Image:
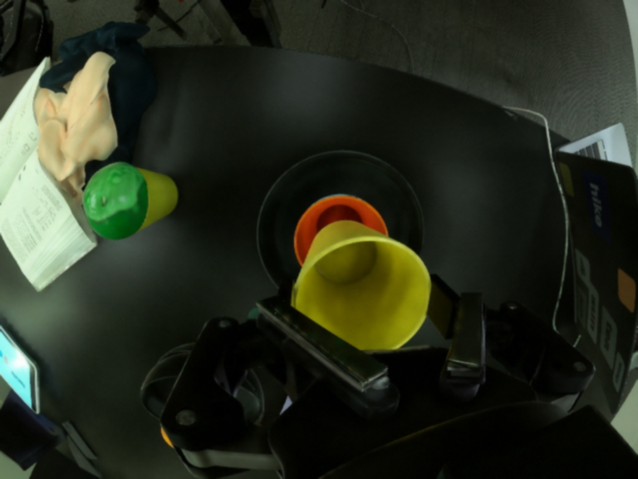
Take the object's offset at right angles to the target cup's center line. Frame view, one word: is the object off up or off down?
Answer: down

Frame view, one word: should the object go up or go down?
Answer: up

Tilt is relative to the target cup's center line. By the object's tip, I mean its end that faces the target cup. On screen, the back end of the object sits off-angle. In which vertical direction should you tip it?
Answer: Up

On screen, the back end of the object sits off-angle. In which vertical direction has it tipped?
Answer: Down

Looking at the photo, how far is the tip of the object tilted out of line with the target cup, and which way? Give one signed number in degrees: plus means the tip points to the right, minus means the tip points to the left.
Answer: -6°

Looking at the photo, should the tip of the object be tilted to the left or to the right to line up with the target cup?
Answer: To the right.

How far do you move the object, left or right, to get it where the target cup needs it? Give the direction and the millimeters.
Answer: 2.4 mm left
